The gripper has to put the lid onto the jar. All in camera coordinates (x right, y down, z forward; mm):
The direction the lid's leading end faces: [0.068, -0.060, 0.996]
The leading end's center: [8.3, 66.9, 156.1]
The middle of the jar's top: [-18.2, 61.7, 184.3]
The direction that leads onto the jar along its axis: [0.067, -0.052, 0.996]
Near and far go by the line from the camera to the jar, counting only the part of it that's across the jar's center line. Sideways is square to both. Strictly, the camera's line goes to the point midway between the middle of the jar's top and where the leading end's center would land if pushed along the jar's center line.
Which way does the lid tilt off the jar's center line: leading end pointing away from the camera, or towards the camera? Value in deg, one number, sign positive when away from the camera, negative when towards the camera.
0
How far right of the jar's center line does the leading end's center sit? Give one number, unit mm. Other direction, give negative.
28.5
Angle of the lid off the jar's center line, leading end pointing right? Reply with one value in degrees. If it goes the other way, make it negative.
0
